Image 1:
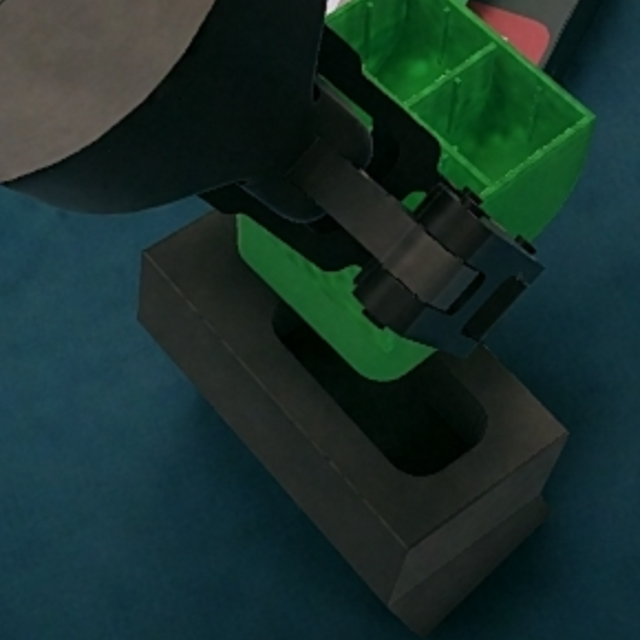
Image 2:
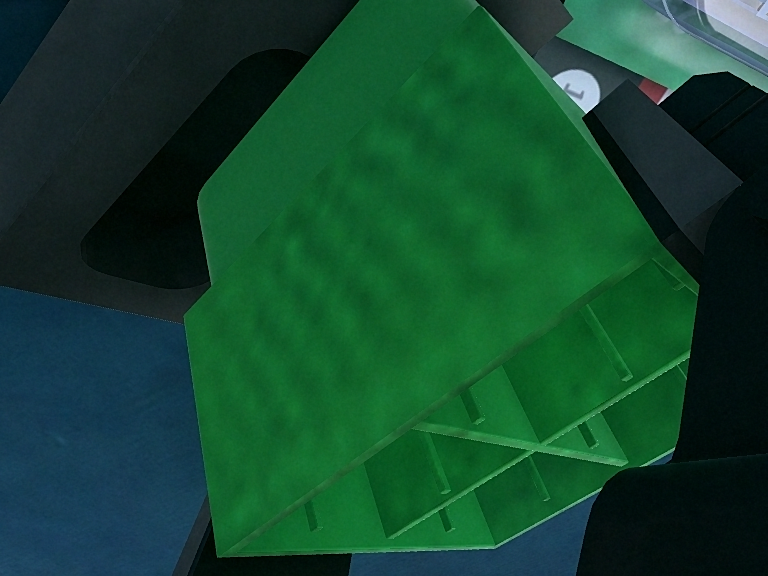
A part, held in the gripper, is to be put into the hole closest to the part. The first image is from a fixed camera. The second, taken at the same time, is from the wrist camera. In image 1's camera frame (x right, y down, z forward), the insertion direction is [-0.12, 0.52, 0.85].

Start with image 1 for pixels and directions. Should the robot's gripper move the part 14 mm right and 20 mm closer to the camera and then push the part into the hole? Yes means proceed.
No. Swing the part's rear end 5° right, pivoting on its leading end. Then make that move, and guide it straight in.
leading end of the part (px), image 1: (341, 285)
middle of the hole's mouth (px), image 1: (378, 370)
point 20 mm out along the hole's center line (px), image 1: (391, 327)
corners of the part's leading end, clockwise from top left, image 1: (224, 241), (306, 184), (462, 331), (379, 394)
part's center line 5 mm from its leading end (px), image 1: (342, 274)
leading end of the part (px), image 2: (343, 131)
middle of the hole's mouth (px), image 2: (223, 190)
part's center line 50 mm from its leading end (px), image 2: (446, 377)
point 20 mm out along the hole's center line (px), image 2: (245, 278)
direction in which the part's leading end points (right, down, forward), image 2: [-0.29, -0.76, 0.58]
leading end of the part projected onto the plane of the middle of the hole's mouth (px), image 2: (339, 121)
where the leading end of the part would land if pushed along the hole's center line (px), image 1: (340, 291)

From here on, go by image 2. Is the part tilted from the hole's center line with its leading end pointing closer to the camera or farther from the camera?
farther

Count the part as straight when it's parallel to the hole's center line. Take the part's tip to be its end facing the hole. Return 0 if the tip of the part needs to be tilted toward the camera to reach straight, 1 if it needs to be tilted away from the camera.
0
